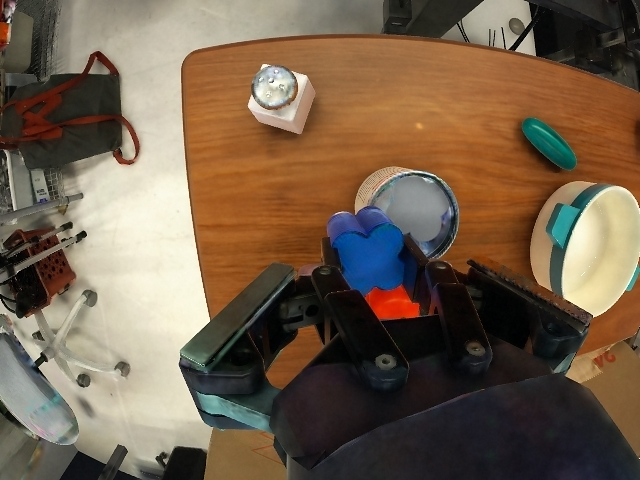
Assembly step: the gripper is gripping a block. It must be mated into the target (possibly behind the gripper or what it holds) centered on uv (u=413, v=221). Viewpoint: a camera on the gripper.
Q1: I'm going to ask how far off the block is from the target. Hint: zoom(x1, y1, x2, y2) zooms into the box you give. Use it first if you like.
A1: zoom(150, 70, 480, 400)
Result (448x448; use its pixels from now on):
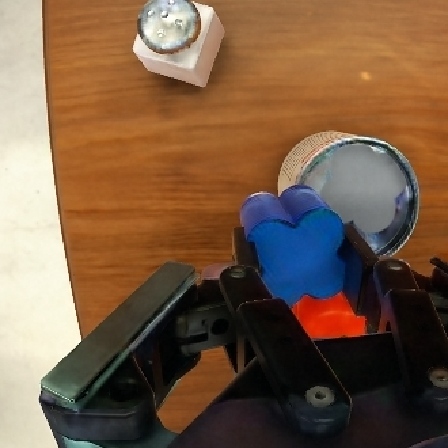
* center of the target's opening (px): (358, 205)
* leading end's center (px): (283, 227)
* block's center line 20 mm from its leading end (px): (291, 242)
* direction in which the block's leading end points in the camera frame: [-0.04, -0.32, 0.95]
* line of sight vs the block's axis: 20 degrees
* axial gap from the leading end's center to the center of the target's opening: 2.7 mm
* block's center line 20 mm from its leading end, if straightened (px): (289, 239)
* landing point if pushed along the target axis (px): (282, 225)

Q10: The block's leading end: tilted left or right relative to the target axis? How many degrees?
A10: 2 degrees left

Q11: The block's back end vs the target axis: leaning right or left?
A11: right

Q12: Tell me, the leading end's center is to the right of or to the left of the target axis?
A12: left

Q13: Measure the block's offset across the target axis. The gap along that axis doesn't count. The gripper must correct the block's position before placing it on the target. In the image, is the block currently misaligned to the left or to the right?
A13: To the left

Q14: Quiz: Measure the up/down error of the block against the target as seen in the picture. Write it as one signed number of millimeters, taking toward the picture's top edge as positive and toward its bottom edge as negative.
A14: -9.8 mm

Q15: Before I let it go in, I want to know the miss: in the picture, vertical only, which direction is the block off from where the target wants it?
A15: Down

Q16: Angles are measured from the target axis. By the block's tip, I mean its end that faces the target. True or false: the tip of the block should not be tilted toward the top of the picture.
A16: True
